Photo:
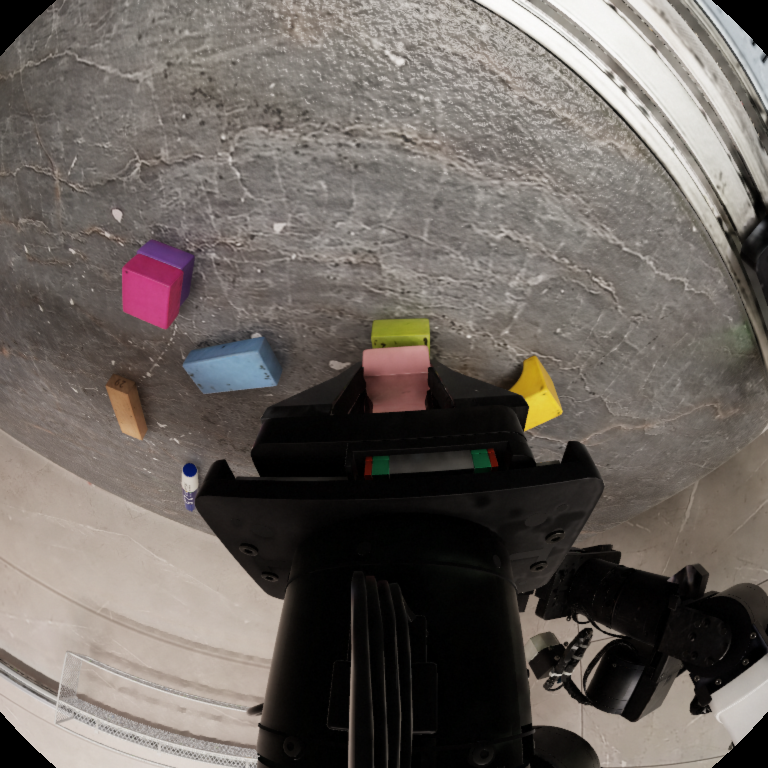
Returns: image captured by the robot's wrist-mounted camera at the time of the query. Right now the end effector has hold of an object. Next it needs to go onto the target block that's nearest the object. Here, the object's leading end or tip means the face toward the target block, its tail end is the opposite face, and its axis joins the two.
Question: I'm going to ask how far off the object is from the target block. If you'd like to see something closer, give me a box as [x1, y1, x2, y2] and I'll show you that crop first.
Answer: [280, 260, 490, 470]
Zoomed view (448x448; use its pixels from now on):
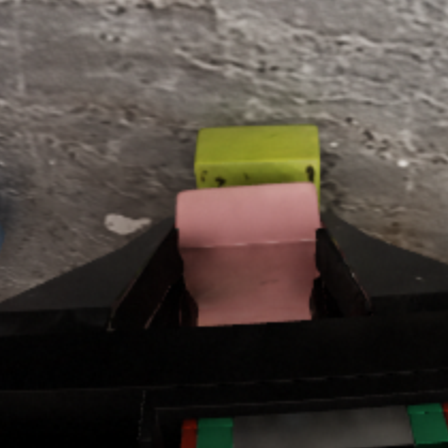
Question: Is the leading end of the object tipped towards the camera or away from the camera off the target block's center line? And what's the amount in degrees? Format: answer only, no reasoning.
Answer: 12° towards
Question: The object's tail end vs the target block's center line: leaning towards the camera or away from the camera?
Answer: Away
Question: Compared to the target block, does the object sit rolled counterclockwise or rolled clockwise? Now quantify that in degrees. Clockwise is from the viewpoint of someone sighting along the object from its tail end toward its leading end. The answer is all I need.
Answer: 0°
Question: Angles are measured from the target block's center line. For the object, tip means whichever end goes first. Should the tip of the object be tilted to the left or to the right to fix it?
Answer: The tip should be tilted to the right.
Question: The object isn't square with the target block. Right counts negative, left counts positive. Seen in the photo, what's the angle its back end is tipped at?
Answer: -4°
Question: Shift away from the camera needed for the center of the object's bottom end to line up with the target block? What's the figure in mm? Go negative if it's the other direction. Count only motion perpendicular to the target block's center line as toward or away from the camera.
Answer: 8.6
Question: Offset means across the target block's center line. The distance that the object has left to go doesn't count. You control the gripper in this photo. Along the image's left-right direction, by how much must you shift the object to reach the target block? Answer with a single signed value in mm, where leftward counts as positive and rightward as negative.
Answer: -2.3 mm
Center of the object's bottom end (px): (253, 258)
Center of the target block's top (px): (262, 252)
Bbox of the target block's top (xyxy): [192, 159, 320, 326]
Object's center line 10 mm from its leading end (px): (255, 294)
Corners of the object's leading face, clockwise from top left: (175, 188), (315, 178), (312, 311), (206, 318)
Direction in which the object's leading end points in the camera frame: [-0.02, -0.86, 0.52]
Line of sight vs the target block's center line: 46°
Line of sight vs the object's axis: 58°
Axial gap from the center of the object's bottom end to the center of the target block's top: 10.6 mm
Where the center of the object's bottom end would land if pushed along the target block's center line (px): (254, 228)
